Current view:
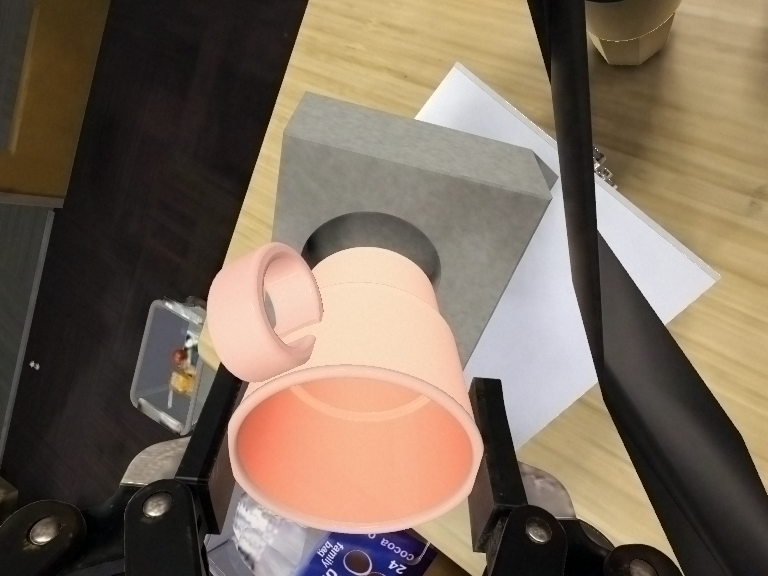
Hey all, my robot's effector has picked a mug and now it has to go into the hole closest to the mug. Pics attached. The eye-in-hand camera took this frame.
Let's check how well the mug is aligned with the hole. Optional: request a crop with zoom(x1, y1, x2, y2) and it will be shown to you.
zoom(110, 90, 550, 530)
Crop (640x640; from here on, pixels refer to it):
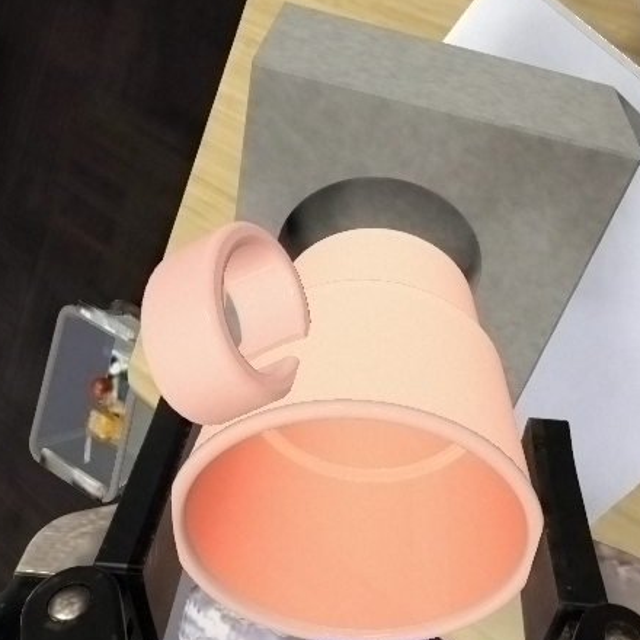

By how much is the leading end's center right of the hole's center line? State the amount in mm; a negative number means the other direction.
+0.7

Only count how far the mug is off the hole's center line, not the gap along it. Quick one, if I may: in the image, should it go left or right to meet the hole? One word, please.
left

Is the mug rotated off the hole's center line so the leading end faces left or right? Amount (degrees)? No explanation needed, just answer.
Left, 1°

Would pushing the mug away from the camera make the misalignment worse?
Yes

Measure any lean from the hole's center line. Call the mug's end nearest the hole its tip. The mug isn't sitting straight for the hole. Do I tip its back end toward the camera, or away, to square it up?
Away
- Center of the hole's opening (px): (378, 266)
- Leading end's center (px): (376, 309)
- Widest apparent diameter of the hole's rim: 206 px
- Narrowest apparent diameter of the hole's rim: 163 px
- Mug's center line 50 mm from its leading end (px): (361, 469)
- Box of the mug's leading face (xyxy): [279, 225, 472, 381]
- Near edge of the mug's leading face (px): (386, 225)
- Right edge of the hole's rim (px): (480, 279)
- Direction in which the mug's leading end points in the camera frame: [0.03, -0.57, 0.82]
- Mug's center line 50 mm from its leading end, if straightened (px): (355, 482)
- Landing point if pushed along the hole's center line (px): (379, 282)
